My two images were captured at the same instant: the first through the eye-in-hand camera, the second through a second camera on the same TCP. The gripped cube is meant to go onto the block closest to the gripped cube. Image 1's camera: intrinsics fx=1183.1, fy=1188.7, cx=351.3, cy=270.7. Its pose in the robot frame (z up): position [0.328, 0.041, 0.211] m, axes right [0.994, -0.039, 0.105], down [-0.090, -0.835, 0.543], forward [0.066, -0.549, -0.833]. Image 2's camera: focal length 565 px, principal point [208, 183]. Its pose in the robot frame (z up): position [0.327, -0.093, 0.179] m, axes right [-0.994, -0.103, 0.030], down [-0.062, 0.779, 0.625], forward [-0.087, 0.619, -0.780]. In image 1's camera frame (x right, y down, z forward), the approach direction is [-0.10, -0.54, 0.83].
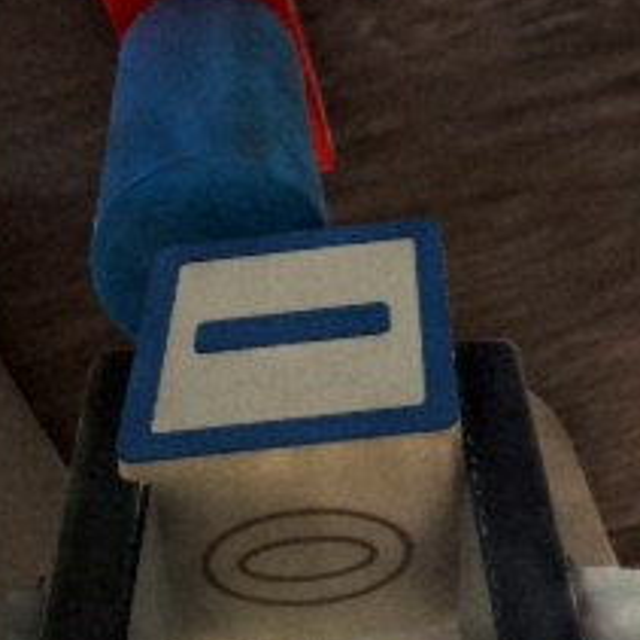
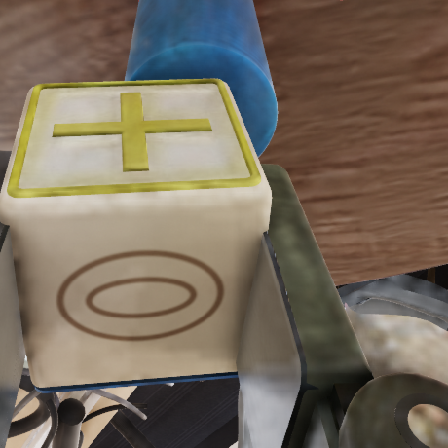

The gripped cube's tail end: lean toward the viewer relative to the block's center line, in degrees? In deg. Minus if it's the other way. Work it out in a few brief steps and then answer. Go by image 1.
If it were straight, the gripped cube would be seen about 36° from end-on
It's seen about 43° from end-on
Its tail end leans 43 - 36 = 7° away from the viewer, so its leading end points toward the viewer
Answer: -7
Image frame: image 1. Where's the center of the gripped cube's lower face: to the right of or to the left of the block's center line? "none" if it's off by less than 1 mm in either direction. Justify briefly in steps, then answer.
Leading end at [313, 338], block at [213, 269]
Gap along the axis ≈ 15.4 mm
Pushed straight on, it lands at [303, 263]
Its miss has a component of 90.1 px to the right
Scale that way ≈ 8.25 px/mm
Offset = 90.1 / 8.25 = 10.9 mm
Answer: Right
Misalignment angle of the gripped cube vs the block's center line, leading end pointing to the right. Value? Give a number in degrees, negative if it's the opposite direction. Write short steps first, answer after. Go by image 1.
Leading end at [313, 338]
20 mm back along its center line: [316, 478]
If it were straight, that would be at [329, 460]
The difference has a component of 13.6 px to the left
At about 10.25 px/mm, that's 13.6 / 10.25 = 1.3 mm
Its tail end leans asin(1.3 / 20) = 4° that way, so its leading end points to the right
Answer: +4
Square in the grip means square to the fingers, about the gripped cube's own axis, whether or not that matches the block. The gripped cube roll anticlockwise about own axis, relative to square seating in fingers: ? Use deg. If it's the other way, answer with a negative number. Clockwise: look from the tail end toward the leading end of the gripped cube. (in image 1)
+5
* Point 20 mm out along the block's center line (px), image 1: [215, 371]
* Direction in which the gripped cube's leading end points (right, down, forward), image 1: [-0.04, -0.64, 0.77]
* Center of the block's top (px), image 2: [199, 121]
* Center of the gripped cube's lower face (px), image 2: [133, 166]
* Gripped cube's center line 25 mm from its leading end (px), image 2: [133, 268]
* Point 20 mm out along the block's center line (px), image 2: [201, 190]
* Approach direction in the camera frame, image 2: [-0.03, -0.62, 0.78]
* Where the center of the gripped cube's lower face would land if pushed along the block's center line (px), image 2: [139, 115]
